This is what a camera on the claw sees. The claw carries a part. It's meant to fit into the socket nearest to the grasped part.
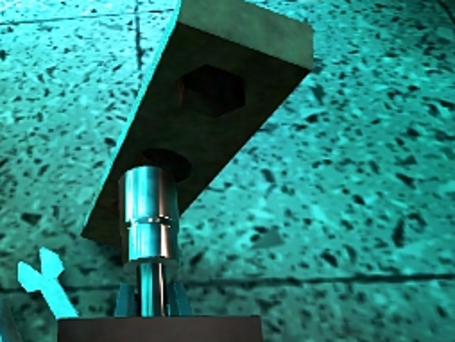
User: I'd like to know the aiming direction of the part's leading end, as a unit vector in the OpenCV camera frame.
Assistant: [0.00, -0.82, 0.58]

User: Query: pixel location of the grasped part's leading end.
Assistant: [146, 181]

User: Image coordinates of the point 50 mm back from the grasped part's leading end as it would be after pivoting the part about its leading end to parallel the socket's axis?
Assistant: [122, 284]

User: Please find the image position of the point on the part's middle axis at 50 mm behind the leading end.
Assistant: [152, 287]

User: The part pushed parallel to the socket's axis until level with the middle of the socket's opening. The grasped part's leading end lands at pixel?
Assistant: [151, 162]

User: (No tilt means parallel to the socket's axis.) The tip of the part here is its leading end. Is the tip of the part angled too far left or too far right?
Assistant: Too far left

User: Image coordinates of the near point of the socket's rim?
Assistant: [166, 149]

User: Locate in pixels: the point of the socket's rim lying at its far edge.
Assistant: [158, 181]

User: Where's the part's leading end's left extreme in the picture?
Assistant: [119, 180]

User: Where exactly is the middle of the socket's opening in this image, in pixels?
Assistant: [162, 166]

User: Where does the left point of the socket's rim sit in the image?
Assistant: [133, 159]
